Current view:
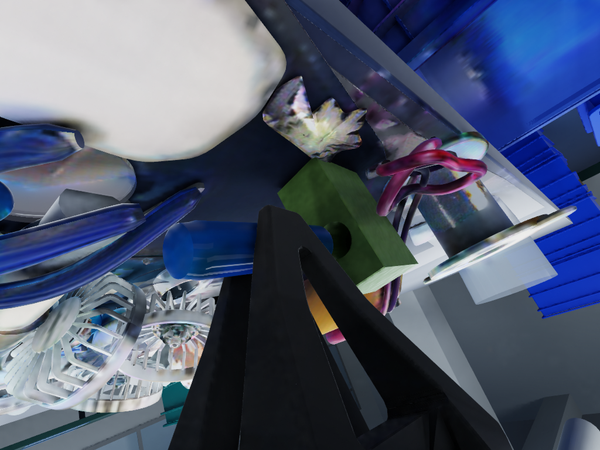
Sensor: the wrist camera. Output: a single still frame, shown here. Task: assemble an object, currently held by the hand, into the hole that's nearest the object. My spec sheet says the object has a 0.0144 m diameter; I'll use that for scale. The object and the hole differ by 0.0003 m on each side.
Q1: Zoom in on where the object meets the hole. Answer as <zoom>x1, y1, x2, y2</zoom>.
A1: <zoom>190, 150, 390, 350</zoom>
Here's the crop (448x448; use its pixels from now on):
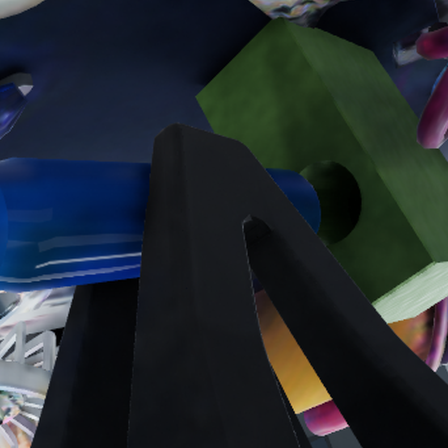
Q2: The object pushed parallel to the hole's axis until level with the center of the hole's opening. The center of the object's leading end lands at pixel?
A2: (327, 213)
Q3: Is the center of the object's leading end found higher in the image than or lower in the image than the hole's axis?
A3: lower
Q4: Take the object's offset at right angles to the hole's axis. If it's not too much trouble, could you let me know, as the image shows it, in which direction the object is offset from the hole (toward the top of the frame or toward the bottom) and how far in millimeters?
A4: Toward the bottom of the frame, 2 mm
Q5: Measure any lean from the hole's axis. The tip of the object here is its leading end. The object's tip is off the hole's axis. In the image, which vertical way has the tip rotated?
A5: Up
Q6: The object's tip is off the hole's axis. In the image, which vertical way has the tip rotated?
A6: Up
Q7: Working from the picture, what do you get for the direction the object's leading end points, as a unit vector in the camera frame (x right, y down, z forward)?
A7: [0.62, 0.02, 0.79]
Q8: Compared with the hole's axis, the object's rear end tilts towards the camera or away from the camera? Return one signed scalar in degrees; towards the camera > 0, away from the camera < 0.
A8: -1
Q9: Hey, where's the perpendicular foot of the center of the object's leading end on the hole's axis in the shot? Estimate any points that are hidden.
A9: (284, 200)
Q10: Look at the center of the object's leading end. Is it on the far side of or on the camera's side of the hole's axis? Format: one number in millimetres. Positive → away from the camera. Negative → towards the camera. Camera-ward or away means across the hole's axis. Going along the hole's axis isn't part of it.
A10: -1
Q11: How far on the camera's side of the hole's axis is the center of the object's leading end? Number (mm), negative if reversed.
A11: 1
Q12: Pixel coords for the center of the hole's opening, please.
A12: (323, 202)
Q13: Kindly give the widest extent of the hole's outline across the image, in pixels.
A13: 84 px
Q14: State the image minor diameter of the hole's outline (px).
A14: 72 px
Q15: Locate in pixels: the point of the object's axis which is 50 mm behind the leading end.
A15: (24, 225)
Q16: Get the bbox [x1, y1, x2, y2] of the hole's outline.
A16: [289, 160, 361, 244]
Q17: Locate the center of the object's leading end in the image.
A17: (288, 212)
